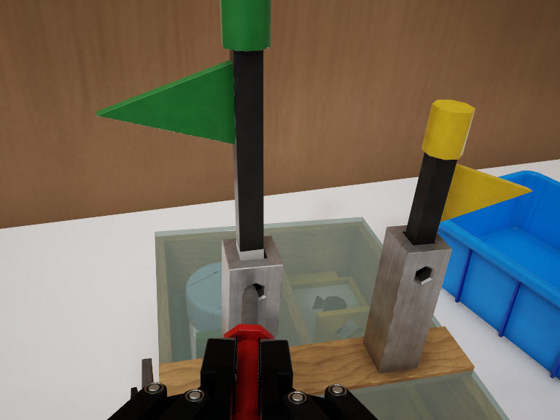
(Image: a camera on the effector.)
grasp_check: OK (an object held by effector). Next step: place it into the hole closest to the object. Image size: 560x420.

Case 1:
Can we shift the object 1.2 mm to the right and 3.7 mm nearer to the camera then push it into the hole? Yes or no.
No. That move goes the wrong way. Swing the object's rear end 12 deg to the right and 3 deg further from the camera, pivoting on its leading end. Shift the object 1.2 mm to the right and 3.7 mm further from the camera. Then guide it straight in.
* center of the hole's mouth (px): [255, 292]
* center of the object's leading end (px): [250, 288]
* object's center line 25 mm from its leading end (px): [248, 337]
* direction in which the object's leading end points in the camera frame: [-0.03, -0.51, 0.86]
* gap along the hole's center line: 0.9 mm
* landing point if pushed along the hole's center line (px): [250, 286]
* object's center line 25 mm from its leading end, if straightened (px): [264, 336]
